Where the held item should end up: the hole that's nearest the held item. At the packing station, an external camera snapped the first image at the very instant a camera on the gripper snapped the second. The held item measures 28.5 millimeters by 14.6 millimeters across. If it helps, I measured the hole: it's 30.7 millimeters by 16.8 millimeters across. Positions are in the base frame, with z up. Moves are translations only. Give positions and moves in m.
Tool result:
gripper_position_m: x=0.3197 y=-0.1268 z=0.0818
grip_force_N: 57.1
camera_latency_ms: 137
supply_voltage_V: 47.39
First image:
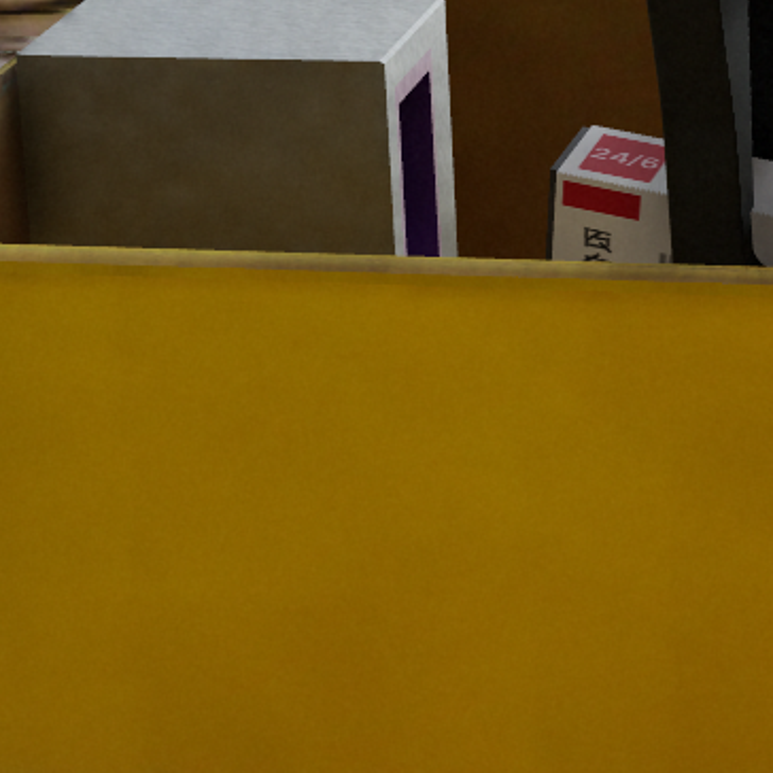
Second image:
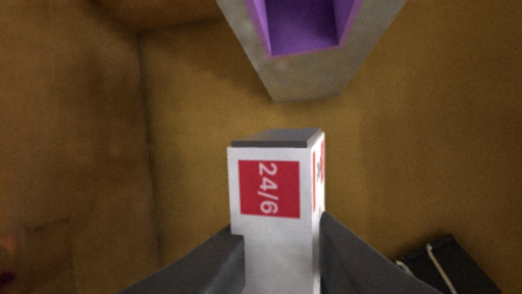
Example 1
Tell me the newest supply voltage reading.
47.39 V
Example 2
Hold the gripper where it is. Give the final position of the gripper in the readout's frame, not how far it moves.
x=0.3197 y=-0.1268 z=0.0818
